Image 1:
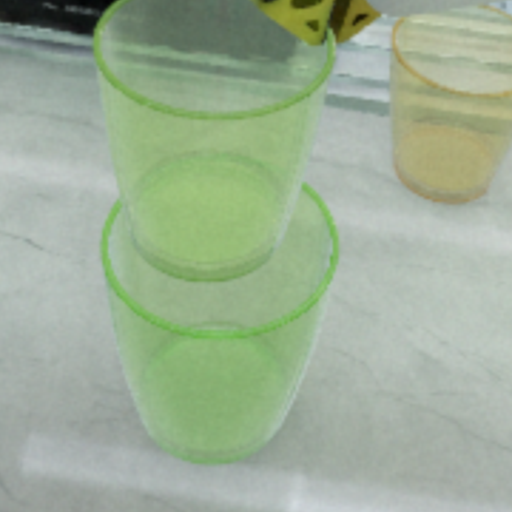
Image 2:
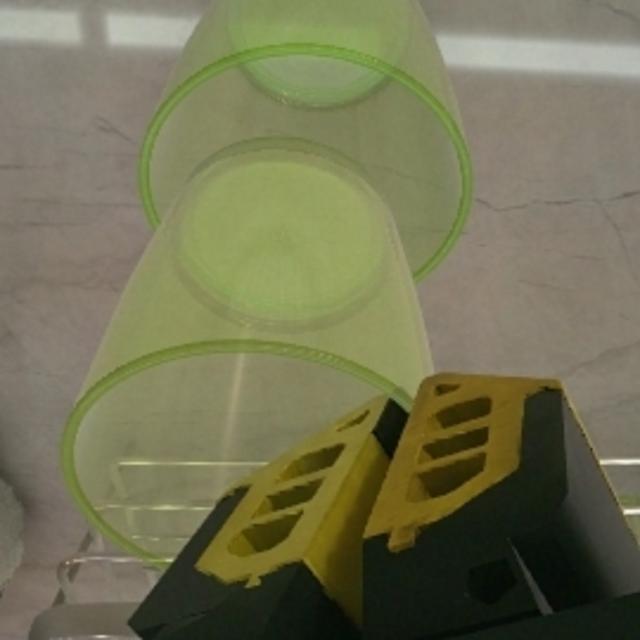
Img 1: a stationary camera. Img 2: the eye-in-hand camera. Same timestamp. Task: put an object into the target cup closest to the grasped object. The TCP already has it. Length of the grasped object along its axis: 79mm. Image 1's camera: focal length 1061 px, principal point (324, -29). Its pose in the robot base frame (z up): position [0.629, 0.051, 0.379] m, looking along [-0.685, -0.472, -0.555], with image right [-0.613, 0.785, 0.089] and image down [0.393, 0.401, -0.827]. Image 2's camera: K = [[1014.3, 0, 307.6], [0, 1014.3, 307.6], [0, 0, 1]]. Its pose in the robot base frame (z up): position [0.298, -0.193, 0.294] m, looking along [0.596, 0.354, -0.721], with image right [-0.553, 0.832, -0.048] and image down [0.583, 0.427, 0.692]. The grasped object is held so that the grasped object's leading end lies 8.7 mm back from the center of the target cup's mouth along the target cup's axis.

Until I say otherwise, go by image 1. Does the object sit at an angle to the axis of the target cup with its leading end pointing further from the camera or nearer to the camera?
nearer

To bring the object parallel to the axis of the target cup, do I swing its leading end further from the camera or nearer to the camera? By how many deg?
further, 2 degrees

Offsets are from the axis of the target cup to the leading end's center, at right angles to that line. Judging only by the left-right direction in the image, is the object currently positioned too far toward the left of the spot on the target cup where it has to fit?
Yes

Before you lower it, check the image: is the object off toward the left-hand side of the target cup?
Yes

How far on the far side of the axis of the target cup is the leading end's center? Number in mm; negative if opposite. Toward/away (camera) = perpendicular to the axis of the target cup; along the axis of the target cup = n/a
-2.2

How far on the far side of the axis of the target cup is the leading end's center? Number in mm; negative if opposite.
-2.2
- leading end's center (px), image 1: (207, 223)
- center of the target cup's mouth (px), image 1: (221, 236)
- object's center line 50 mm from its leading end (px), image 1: (212, 111)
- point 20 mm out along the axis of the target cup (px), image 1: (223, 196)
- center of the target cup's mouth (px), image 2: (304, 196)
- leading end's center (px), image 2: (283, 226)
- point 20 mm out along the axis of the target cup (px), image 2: (300, 248)
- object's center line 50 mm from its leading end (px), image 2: (267, 373)
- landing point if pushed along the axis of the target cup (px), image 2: (285, 204)
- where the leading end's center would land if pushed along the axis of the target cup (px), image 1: (206, 241)
